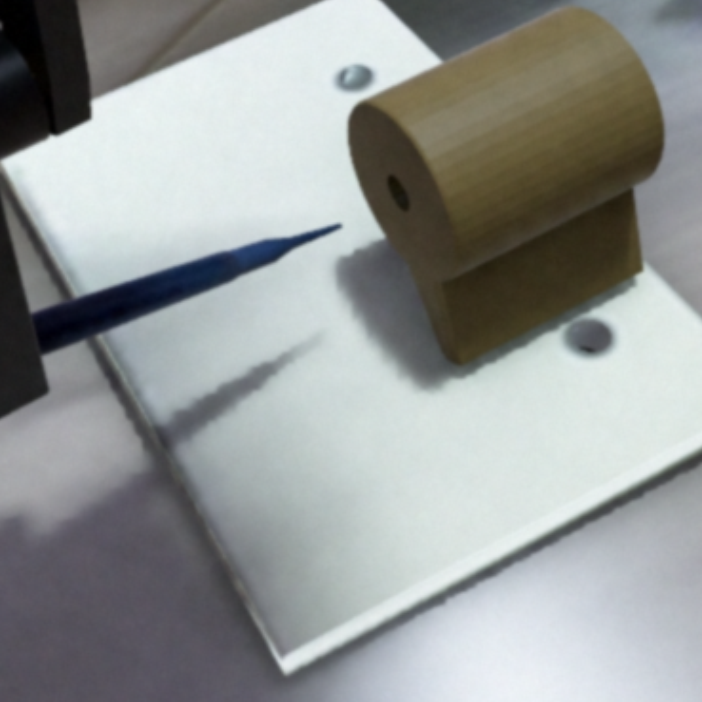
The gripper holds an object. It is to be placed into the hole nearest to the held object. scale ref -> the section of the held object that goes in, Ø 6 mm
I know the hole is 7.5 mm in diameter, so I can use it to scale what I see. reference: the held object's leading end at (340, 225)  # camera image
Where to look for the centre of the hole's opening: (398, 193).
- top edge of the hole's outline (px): (389, 175)
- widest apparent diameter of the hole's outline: 40 px
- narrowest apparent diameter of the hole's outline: 14 px
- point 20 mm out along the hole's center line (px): (306, 238)
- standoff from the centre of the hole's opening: 10.8 mm
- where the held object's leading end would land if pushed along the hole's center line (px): (388, 202)
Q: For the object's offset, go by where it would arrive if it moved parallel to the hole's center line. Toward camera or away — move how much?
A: 6.9 mm toward the camera.
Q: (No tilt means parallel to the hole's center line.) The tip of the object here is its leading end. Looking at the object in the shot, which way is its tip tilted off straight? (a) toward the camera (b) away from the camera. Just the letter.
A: b
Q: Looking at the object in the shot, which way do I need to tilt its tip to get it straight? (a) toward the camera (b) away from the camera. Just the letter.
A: a
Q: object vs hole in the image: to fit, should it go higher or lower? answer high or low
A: high
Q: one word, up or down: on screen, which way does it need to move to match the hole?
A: up
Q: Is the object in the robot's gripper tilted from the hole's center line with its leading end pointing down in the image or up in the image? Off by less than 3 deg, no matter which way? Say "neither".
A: down
